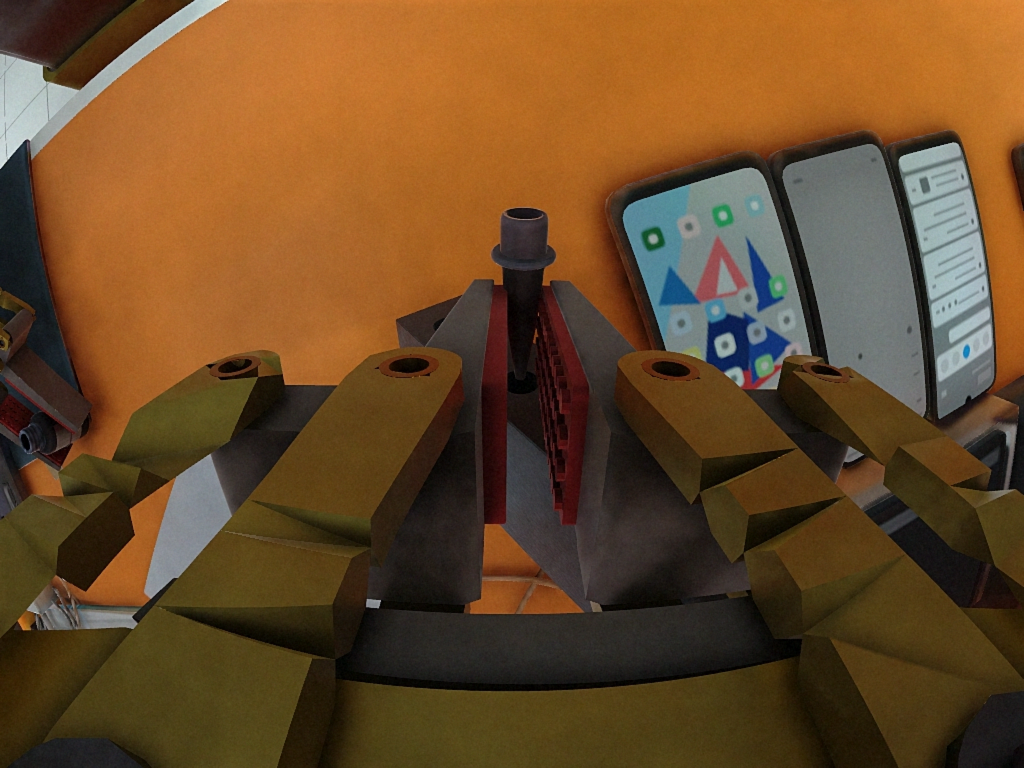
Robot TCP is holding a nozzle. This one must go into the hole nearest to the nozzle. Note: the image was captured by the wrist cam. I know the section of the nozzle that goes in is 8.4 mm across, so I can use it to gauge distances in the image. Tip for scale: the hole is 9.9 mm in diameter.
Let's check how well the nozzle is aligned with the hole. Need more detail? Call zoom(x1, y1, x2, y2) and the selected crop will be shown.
zoom(400, 230, 640, 470)
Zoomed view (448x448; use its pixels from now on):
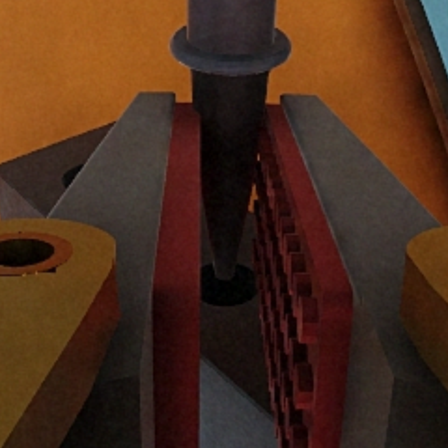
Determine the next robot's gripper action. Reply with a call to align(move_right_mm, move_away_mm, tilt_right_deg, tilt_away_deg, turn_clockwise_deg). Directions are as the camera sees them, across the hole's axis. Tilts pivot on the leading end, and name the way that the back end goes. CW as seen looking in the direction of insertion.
align(0.1, 5.5, 0, -1, 0)
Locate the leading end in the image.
[224, 276]
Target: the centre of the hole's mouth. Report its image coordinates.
[224, 283]
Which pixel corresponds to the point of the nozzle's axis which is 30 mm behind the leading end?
[230, 66]
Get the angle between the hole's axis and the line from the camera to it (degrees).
51 degrees
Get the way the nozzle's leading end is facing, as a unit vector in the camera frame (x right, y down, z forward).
[-0.01, 0.79, 0.62]
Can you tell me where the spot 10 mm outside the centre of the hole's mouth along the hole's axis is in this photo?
[226, 225]
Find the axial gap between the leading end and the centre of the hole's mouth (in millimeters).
5.6 mm
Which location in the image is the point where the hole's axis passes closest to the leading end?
[225, 251]
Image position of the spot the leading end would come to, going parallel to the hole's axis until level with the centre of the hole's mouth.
[223, 309]
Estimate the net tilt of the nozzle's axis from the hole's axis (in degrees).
1 degree
